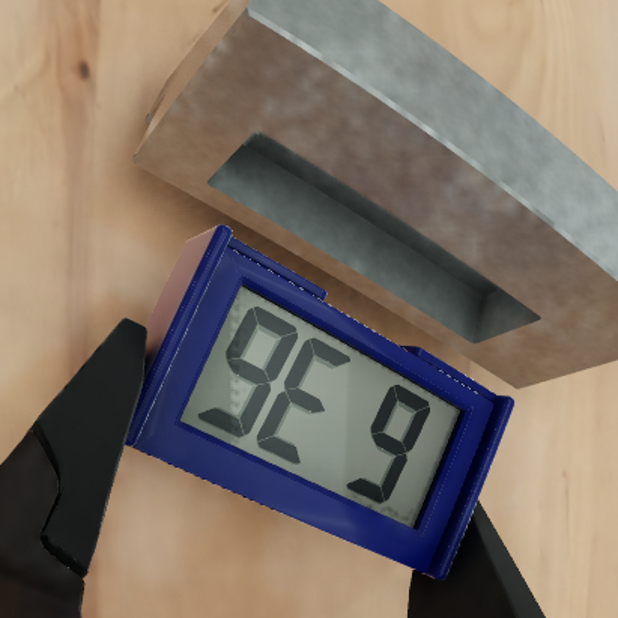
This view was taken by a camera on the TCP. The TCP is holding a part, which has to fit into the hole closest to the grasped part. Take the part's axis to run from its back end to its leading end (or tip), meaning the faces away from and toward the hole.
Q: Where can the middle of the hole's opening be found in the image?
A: (381, 250)
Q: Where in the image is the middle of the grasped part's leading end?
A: (360, 320)
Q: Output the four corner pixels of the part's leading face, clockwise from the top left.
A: (186, 238), (221, 220), (518, 400), (460, 395)
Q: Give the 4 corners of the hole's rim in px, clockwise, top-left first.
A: (256, 129), (543, 318), (473, 344), (205, 183)
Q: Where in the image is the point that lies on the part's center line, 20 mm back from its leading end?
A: (313, 431)
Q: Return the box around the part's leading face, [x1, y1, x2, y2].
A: [186, 220, 518, 400]
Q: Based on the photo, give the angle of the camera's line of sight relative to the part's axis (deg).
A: 75 degrees
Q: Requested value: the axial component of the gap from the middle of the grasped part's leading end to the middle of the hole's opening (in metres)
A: 0.0160 m
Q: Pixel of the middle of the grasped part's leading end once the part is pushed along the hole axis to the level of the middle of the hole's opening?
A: (381, 244)
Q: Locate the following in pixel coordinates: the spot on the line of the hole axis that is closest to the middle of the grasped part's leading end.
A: (361, 326)
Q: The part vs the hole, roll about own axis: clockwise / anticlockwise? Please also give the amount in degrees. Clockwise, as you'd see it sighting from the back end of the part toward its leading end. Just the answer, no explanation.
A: clockwise, 1 degree
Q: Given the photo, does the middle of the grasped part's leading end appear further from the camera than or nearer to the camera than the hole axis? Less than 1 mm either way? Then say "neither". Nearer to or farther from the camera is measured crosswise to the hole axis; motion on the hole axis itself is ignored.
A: nearer
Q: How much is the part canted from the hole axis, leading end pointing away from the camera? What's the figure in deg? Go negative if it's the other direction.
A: -13
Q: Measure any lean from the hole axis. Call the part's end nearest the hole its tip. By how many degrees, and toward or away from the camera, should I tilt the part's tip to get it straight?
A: 13 degrees, away from the camera.
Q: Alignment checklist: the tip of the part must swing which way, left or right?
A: left
